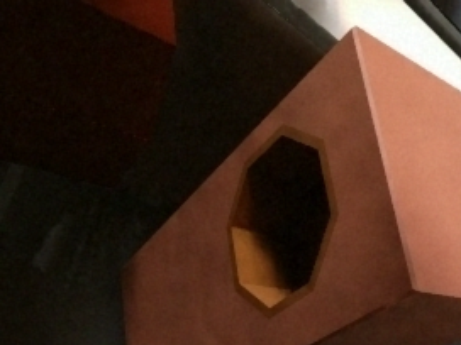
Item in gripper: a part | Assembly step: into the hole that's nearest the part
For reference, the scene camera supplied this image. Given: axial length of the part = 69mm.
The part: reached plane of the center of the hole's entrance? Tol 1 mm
No
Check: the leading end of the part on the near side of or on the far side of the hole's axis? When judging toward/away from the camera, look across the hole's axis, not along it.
Near side
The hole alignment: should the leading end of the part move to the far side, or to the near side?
Far side
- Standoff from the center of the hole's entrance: 30.3 mm
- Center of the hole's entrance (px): (275, 221)
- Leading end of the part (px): (130, 80)
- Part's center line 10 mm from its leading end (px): (47, 48)
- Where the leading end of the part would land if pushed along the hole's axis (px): (305, 144)
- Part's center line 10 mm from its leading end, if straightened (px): (47, 49)
